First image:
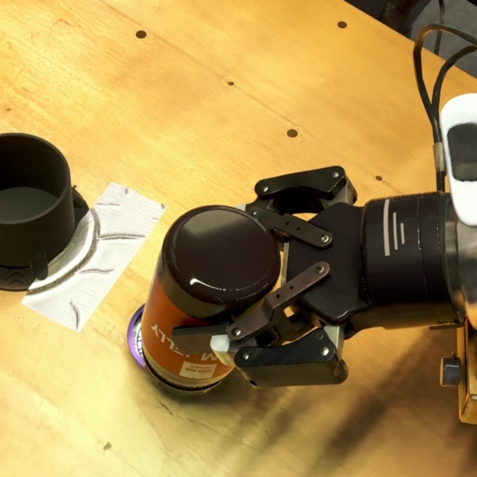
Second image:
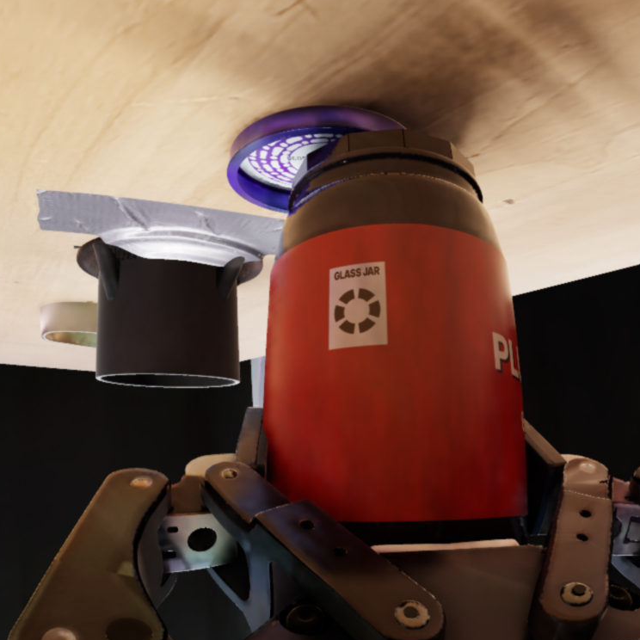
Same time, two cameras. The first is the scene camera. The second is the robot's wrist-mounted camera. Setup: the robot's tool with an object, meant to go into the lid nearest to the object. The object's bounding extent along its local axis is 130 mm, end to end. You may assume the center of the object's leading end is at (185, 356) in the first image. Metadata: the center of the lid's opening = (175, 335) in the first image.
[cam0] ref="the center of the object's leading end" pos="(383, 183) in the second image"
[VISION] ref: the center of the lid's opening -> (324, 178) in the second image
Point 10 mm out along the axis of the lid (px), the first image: (176, 328)
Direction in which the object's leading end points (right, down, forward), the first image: [-0.22, 0.57, 0.80]
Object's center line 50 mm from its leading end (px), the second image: (390, 328)
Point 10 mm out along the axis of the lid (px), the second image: (325, 204)
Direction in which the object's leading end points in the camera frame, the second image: [0.03, -0.95, 0.33]
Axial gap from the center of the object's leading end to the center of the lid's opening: 6.0 mm
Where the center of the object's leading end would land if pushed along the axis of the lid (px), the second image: (382, 167)
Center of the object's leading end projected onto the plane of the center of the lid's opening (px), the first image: (185, 360)
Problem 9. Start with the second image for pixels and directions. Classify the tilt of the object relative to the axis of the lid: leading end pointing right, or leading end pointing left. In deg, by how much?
Right, 1 degree
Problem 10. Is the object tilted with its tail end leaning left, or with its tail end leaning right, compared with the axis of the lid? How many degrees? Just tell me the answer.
Left, 1 degree
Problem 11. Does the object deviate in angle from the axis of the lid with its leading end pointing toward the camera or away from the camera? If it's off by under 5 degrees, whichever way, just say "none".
Away
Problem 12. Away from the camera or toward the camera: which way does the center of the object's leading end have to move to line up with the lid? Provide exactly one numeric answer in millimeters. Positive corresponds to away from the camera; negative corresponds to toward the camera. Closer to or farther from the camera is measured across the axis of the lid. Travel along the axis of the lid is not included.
6.0
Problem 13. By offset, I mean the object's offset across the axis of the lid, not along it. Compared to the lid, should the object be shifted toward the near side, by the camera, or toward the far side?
Toward the far side, 6.0 mm.
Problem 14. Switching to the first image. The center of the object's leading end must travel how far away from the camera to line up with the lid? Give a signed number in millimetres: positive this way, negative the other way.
19.2
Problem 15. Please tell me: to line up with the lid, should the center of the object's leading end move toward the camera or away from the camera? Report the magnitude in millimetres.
Away, 19.2 mm
